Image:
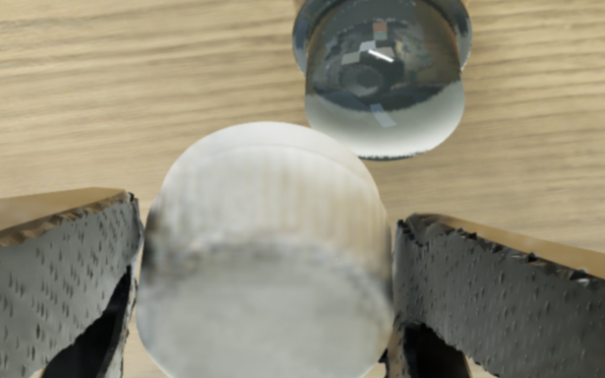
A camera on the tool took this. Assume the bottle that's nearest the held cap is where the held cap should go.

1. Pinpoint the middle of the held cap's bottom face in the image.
(270, 210)
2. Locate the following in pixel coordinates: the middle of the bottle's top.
(384, 106)
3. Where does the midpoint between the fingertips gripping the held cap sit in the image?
(268, 242)
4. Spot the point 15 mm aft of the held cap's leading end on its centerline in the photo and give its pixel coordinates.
(266, 292)
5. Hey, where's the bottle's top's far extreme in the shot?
(379, 162)
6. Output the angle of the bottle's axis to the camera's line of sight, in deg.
42
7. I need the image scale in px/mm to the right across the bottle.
6.6
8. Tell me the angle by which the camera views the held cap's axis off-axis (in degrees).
40
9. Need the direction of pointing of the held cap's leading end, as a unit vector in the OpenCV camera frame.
[-0.03, -0.60, 0.80]
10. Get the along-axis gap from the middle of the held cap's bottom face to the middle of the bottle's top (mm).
22.0
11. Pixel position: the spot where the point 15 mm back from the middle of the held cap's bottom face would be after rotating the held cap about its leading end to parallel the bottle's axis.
(262, 305)
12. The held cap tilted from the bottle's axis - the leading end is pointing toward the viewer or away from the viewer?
Away
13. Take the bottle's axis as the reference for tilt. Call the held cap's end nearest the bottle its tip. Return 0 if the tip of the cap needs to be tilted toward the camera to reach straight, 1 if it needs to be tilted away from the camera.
0
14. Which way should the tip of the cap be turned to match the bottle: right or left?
Right
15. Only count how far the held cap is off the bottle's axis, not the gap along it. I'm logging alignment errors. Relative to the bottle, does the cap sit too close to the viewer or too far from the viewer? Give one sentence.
It sits too close to the viewer.
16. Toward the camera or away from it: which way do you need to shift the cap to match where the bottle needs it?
Away
